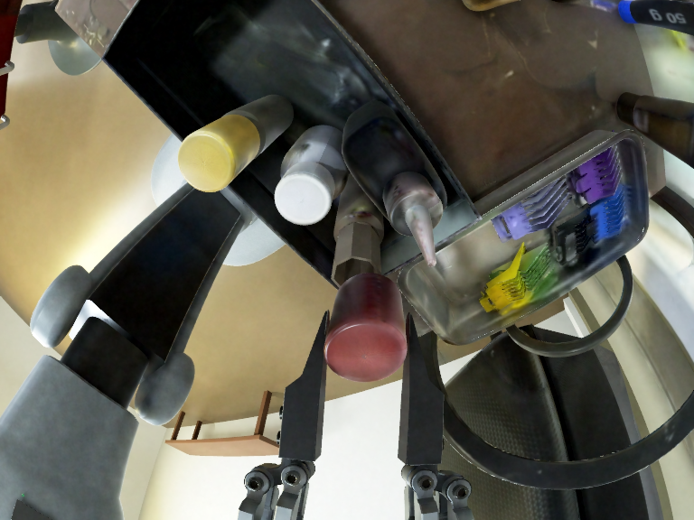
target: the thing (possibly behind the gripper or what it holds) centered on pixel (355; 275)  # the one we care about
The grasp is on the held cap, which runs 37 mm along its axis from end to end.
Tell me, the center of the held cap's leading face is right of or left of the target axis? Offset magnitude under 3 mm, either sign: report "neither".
right
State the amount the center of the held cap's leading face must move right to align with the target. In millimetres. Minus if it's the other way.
-6.5
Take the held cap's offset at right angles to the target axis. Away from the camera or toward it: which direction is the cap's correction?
Away from the camera.
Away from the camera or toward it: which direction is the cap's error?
Toward the camera.
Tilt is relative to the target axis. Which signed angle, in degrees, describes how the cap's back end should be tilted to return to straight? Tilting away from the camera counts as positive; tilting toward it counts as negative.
+13°
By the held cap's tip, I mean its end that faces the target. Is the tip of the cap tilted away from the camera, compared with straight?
Yes
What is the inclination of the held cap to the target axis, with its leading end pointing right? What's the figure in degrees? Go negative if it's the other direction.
0
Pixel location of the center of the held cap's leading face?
(368, 302)
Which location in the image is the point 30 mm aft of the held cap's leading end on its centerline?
(367, 343)
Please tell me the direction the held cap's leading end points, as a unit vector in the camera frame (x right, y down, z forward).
[0.06, -0.41, 0.91]
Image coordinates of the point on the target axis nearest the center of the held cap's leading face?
(354, 305)
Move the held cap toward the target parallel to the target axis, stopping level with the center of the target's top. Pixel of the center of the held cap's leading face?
(368, 273)
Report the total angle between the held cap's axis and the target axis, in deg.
13°
